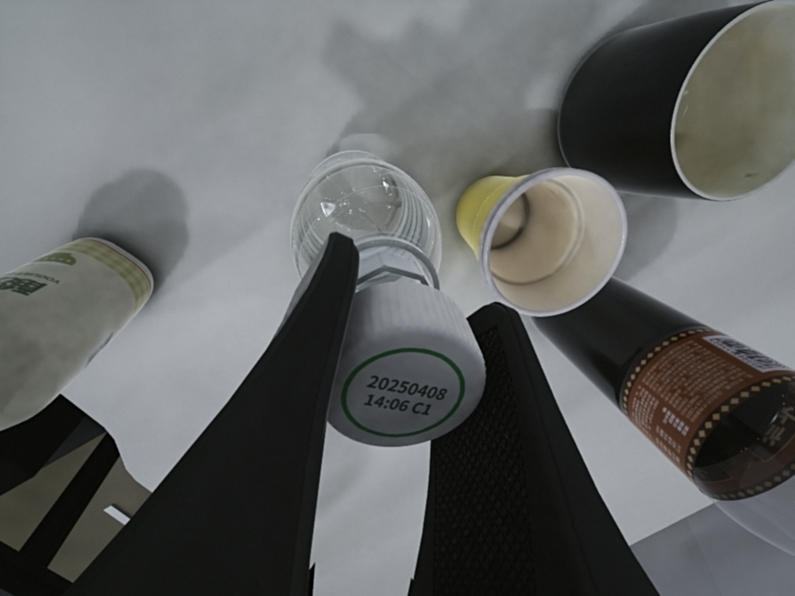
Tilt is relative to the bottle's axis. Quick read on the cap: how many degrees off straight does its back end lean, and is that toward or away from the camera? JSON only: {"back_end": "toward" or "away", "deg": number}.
{"back_end": "away", "deg": 8}
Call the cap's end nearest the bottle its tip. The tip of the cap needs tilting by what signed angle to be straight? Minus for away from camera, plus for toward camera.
-8°
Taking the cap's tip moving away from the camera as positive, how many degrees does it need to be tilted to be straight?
8°
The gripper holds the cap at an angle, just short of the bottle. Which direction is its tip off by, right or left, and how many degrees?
Right, 4 degrees
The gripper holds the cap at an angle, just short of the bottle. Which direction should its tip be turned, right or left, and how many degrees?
Left, 4 degrees
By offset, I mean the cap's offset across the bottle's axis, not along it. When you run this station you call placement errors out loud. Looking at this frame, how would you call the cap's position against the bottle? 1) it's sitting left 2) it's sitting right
1
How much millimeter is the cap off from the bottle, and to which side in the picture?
1 mm to the left
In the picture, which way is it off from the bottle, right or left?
left
